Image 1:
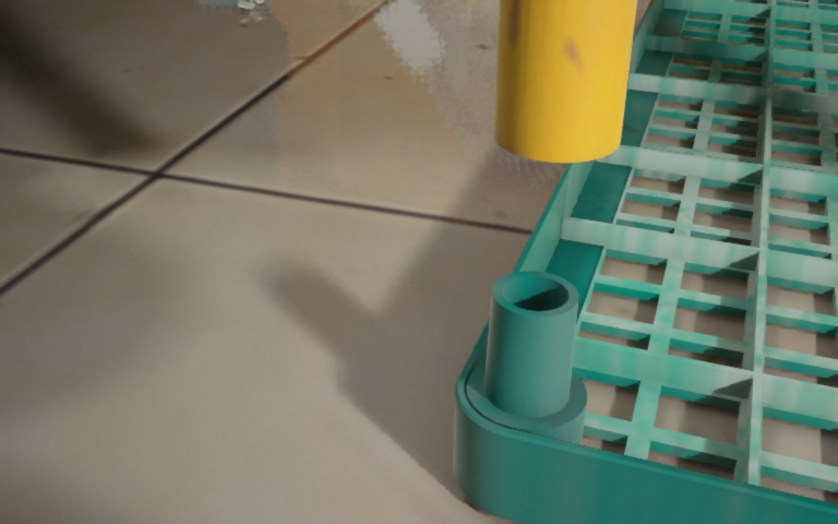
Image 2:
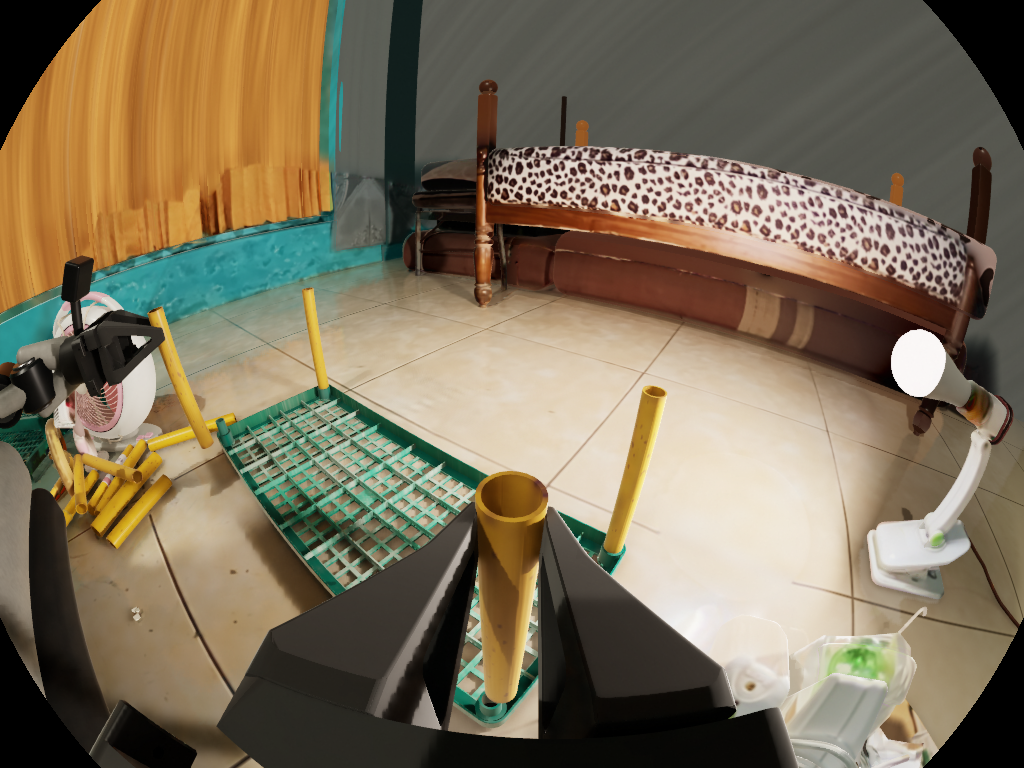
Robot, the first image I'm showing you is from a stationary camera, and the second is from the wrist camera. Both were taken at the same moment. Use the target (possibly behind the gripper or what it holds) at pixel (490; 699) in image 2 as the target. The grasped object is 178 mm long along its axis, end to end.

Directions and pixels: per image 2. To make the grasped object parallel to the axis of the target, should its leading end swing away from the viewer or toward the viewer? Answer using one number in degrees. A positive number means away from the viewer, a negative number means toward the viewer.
-1

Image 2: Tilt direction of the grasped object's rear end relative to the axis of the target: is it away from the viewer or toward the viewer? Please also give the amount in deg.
1 degree toward

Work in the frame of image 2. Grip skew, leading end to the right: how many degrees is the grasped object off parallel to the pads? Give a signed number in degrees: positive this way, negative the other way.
0

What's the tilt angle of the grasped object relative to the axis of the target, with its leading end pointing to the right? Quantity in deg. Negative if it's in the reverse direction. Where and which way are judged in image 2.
0

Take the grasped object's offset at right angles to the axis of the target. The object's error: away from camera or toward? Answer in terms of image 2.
Toward the camera.

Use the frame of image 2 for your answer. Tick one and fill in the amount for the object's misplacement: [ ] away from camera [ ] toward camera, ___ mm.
Toward camera, 2.3 mm

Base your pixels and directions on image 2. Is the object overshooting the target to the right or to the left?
right

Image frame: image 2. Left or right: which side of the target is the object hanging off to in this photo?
right

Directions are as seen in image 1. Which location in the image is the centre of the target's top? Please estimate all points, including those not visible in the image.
[535, 292]

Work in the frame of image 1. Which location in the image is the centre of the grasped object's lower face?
[556, 136]

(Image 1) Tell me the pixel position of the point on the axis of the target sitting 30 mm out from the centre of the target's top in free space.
[549, 137]

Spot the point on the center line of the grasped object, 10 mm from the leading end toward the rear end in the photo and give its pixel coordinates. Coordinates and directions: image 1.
[561, 74]

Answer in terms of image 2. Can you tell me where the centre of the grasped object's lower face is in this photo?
[500, 689]

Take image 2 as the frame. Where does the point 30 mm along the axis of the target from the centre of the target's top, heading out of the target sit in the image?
[489, 687]

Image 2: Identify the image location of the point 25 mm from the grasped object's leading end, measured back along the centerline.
[501, 677]

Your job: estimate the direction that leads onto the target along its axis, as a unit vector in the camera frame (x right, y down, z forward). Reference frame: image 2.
[-0.03, 0.89, 0.46]

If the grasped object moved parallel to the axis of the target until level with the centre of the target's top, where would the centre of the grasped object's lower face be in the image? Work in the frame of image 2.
[500, 702]

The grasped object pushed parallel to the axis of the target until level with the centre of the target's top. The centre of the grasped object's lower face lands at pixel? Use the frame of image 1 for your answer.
[539, 314]
